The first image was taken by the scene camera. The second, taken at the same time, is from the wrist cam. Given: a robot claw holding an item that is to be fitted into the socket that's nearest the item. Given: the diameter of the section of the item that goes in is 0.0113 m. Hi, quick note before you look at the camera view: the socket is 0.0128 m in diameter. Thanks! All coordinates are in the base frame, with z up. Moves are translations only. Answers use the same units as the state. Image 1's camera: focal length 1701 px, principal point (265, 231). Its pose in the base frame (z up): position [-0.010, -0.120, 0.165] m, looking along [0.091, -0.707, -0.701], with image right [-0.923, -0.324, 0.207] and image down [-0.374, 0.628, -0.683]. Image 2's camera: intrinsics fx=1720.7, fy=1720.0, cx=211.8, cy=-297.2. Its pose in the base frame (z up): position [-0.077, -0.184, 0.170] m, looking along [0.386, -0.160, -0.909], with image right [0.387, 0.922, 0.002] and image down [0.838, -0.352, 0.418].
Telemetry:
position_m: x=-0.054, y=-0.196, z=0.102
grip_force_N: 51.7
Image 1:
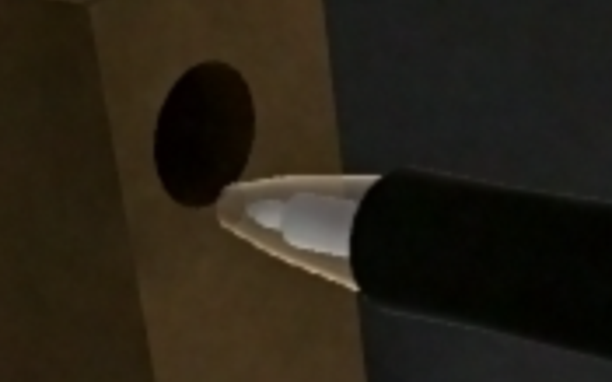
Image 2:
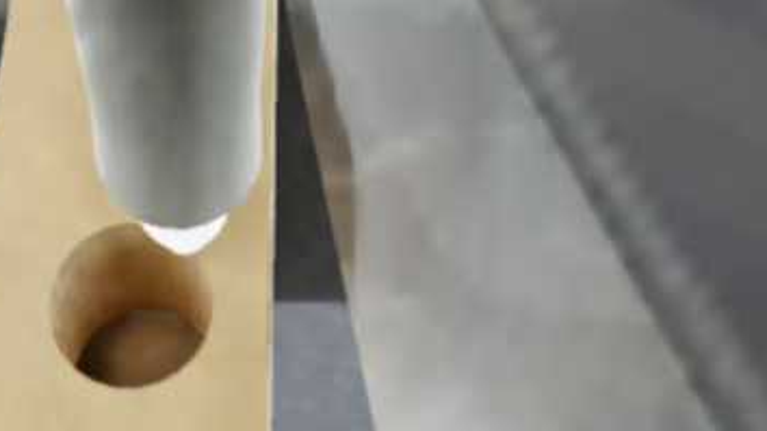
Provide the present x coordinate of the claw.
-0.054 m
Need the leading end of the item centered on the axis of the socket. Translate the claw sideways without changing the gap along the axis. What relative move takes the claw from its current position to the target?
x=0.000, y=-0.005, z=0.003
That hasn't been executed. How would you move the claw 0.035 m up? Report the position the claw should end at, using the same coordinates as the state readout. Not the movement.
x=-0.054, y=-0.196, z=0.137
